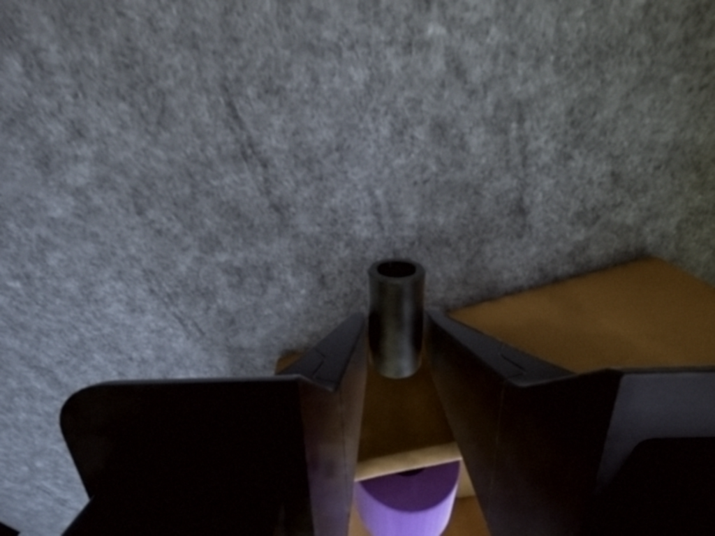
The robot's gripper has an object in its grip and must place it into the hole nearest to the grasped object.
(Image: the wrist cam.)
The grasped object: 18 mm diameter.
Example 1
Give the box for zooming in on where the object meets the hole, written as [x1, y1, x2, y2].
[190, 186, 540, 536]
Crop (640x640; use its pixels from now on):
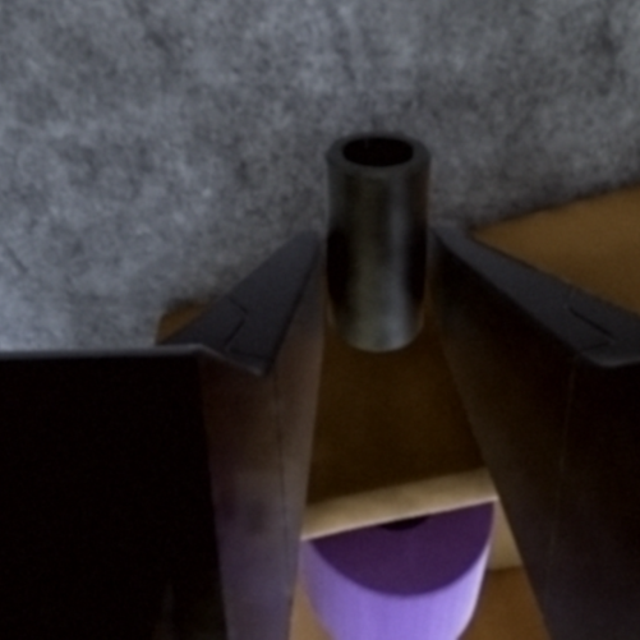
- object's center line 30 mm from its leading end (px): (377, 181)

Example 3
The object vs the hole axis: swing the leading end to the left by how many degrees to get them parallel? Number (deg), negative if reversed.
1
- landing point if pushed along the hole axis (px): (368, 487)
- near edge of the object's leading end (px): (371, 353)
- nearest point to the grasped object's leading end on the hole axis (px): (404, 314)
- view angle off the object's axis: 49°

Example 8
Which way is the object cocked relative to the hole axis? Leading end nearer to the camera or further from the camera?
nearer
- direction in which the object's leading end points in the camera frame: [0.04, 0.91, 0.41]
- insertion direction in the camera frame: [0.03, 0.87, 0.49]
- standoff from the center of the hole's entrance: 56 mm
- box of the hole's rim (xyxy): [347, 440, 437, 529]
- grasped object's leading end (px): (375, 319)

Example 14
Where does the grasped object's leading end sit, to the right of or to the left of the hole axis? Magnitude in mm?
left, 6 mm

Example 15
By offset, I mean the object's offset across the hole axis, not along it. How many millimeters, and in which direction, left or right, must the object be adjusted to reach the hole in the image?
6 mm, right
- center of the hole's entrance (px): (391, 481)

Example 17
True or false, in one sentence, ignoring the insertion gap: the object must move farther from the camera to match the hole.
True, it must move farther from the camera.

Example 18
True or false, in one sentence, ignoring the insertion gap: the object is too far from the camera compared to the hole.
False, it is not too far from the camera.
